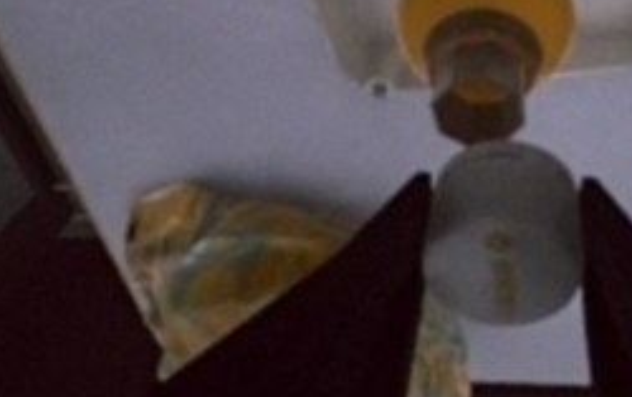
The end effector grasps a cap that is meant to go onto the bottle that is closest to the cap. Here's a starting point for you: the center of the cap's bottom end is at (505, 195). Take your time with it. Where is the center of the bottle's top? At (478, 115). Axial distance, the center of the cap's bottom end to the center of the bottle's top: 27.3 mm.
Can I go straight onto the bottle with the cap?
Not yet. Swing the cap's tail end 5° further from the camera, pivoting on its leading end. Shift the cap 7.3 mm to the left and 3.9 mm further from the camera. Then slide it straight on.
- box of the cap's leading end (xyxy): [434, 139, 578, 245]
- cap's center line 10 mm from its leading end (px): (504, 235)
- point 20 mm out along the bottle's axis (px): (473, 178)
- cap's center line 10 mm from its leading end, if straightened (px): (505, 238)
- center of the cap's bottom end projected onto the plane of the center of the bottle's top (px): (507, 105)
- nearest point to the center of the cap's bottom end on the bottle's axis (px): (471, 206)
